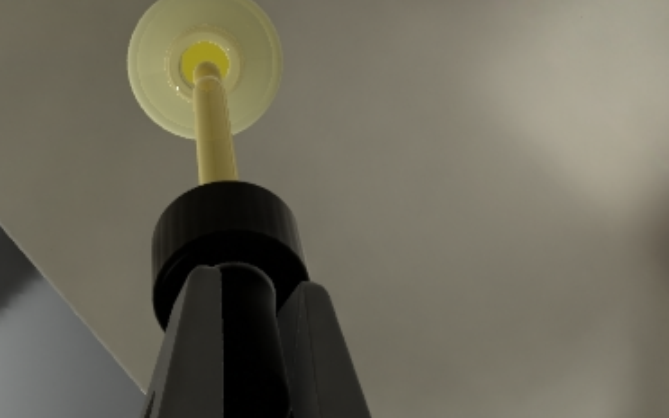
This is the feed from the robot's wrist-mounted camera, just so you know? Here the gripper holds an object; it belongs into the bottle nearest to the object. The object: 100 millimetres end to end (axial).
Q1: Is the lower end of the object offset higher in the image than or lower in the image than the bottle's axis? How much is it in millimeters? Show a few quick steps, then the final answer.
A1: Leading end at (206, 69), bottle at (204, 66)
Gap along the axis ≈ 13.8 mm
Pushed straight in, it lands at (206, 67)
Its miss has a component of 0.9 px toward the bottom of the picture
Scale that way ≈ 4.39 px/mm
Offset = 0.9 / 4.39 = 0.2 mm
Final answer: Lower, 0.2 mm
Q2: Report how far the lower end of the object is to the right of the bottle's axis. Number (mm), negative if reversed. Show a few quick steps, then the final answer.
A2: Leading end at (206, 69), bottle at (204, 66)
Gap along the axis ≈ 13.8 mm
Pushed straight in, it lands at (206, 67)
Its miss has a component of 2.4 px right
Scale that way ≈ 4.39 px/mm
Offset = 2.4 / 4.39 = 0.5 mm
Final answer: +0.5
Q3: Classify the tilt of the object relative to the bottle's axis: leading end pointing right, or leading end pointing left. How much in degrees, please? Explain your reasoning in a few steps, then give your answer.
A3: Leading end at (206, 69)
50 mm back along its center line: (221, 201)
If it were straight, that would be at (204, 83)
The difference has a component of 17.2 px right
At about 6.06 px/mm, that's 17.2 / 6.06 = 2.8 mm
Its back end leans asin(2.8 / 50) = 3° that way, so its leading end points left
Final answer: Left, 3 deg
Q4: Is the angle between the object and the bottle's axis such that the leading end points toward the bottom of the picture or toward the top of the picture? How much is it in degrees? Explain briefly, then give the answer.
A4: Leading end at (206, 69)
50 mm back along its center line: (221, 201)
If it were straight, that would be at (204, 83)
The difference has a component of 121.7 px toward the bottom of the picture
At about 6.09 px/mm, that's 121.7 / 6.09 = 20.0 mm
Its back end leans asin(20.0 / 50) = 24° that way, so its leading end points toward the top of the picture
Final answer: Up, 24 deg
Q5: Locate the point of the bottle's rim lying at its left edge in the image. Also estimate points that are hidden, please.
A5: (179, 66)
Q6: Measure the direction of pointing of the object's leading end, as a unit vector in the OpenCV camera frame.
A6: [-0.06, -0.36, 0.93]
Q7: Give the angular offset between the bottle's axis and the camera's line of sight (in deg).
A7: 2 deg
